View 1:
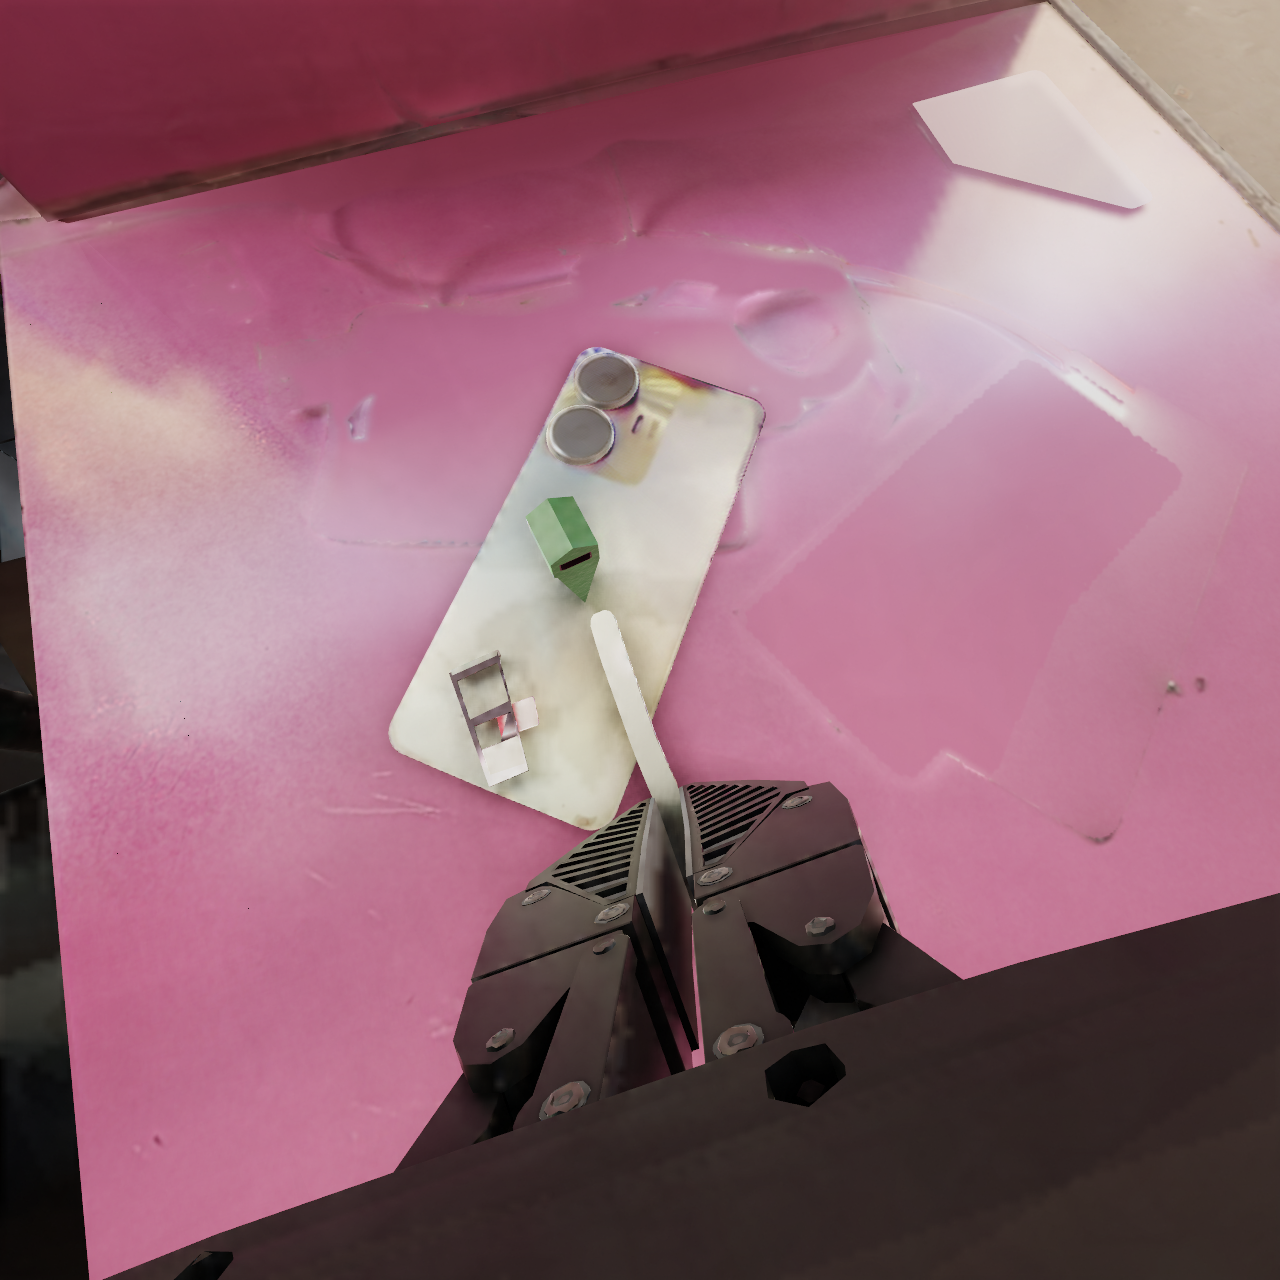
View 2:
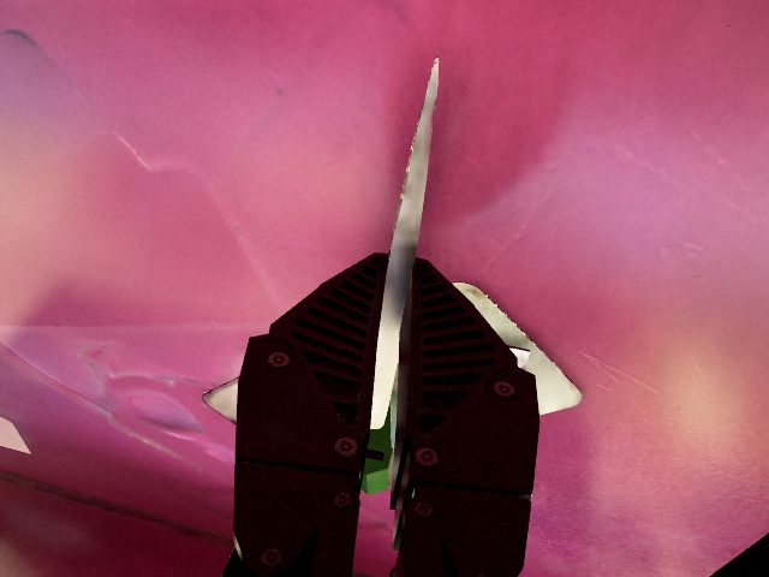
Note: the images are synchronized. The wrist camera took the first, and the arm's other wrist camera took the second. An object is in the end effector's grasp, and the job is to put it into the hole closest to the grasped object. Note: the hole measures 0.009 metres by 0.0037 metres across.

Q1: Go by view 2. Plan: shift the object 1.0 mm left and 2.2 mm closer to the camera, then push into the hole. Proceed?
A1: Not yet. Tilt the object's rear end 8° left and 4° closer to the camera, pivoting on its leading end. Turn it 15° clockwise, as seen from its rear end. Then make that move, and push it straight in.
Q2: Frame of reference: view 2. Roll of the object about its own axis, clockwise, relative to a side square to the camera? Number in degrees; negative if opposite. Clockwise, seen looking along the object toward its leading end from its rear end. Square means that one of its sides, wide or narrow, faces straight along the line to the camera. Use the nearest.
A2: -10
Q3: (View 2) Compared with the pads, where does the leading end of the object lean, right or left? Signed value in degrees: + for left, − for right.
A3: 0
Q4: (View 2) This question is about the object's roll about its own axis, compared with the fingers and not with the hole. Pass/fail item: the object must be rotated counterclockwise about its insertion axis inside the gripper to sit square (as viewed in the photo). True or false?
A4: False
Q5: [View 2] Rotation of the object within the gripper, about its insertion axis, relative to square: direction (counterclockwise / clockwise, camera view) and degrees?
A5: counterclockwise, 7°
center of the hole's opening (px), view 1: (575, 561)
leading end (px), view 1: (599, 612)
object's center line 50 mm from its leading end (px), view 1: (662, 786)
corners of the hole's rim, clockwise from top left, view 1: (560, 565), (589, 552), (590, 558), (561, 571)
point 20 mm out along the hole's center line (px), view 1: (606, 621)
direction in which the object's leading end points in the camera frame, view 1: [-0.34, -0.92, 0.18]
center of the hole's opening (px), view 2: (371, 454)
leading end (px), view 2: (372, 426)
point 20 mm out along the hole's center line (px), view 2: (369, 426)
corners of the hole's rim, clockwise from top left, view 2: (361, 447), (384, 452), (382, 461), (358, 456)
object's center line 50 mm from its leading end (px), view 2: (389, 331)
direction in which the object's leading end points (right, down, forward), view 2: [-0.12, 0.73, 0.68]
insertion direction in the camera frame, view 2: [0.02, 0.68, 0.74]
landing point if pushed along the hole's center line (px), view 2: (374, 448)
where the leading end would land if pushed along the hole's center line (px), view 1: (575, 565)
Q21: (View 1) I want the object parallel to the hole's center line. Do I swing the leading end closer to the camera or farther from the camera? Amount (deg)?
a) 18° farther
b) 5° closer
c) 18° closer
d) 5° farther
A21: d
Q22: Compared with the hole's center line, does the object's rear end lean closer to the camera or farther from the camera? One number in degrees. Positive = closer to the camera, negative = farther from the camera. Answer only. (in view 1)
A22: -5
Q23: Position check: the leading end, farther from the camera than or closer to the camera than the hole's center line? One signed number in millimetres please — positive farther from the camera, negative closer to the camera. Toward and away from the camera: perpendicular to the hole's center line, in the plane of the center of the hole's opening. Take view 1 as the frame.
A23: +2.4
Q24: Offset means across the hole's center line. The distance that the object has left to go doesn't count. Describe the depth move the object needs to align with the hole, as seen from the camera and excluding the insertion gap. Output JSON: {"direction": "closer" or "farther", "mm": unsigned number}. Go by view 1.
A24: {"direction": "closer", "mm": 2.4}
